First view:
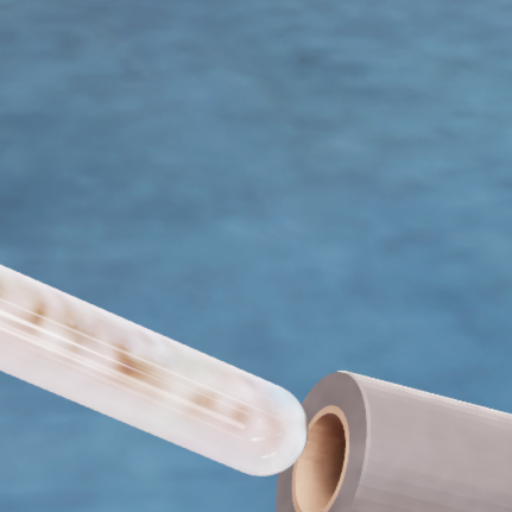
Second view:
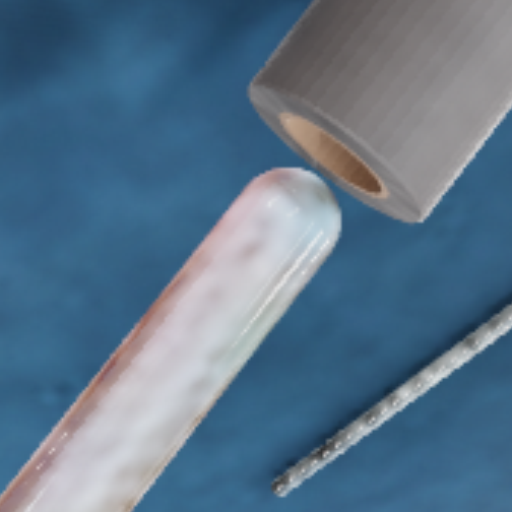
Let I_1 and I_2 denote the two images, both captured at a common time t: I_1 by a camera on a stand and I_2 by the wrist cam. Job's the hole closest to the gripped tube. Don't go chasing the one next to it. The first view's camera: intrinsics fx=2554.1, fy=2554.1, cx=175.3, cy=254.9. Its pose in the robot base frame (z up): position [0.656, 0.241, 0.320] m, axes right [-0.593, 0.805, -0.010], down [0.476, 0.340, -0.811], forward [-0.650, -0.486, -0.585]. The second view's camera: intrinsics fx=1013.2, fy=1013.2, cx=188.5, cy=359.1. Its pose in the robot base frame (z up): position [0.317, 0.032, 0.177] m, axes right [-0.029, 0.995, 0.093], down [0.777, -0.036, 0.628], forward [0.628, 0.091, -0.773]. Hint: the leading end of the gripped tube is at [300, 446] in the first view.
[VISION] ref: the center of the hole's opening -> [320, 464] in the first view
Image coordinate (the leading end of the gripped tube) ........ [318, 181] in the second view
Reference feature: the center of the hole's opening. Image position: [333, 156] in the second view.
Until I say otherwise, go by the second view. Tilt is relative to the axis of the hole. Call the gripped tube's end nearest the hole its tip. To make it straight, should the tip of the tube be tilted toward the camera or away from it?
The tip should be tilted 8° toward the camera.
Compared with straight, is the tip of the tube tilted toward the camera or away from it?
The tip is tilted 8° away from the camera.
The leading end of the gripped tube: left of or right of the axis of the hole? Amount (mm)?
right, 0.5 mm
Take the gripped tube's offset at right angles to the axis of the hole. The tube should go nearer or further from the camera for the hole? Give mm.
Further, 2.2 mm.
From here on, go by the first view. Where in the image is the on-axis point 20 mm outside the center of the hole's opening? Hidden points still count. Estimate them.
[211, 437]
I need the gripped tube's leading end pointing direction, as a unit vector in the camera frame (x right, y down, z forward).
[0.85, 0.38, 0.35]
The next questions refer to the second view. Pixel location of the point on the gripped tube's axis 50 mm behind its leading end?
[100, 458]
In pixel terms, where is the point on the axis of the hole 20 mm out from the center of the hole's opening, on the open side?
[248, 266]
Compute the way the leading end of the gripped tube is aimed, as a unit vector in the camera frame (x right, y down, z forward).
[0.61, -0.78, 0.12]
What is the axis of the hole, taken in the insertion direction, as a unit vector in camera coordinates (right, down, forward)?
[0.61, -0.79, -0.03]
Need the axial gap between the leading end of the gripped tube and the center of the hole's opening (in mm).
4.5 mm
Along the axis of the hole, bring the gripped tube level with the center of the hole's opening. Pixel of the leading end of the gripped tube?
[338, 155]
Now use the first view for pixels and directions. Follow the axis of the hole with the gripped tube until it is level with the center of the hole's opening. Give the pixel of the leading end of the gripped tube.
[324, 452]
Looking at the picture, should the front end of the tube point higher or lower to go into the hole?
higher
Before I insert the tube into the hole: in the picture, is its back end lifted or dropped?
Lifted
